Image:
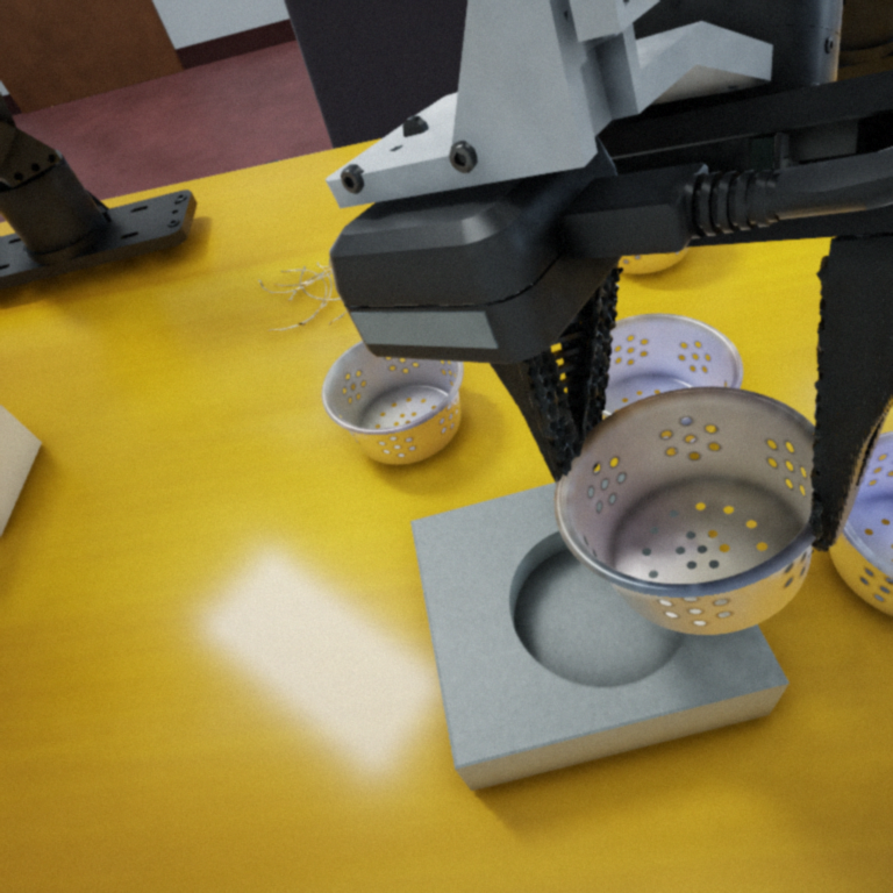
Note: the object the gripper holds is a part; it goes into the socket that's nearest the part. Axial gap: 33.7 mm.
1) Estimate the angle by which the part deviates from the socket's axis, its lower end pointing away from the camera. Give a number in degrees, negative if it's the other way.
-3

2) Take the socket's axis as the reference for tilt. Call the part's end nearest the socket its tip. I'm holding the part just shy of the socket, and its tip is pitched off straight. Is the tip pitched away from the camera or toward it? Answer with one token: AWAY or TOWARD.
TOWARD

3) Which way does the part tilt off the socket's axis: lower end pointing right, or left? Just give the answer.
right

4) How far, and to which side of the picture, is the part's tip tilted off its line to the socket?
15° to the right

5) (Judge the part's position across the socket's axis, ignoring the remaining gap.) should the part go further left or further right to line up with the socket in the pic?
further left

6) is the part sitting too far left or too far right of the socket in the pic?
too far right
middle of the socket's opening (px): x=596, y=598
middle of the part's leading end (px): x=702, y=550
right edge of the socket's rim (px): x=688, y=614
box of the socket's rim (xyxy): [509, 524, 688, 687]
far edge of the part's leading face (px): x=706, y=477
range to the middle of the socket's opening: 24.6 cm
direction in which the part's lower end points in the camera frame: [0.41, 0.67, 0.62]
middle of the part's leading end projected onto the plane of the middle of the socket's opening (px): x=691, y=597
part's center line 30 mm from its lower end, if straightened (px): x=714, y=496
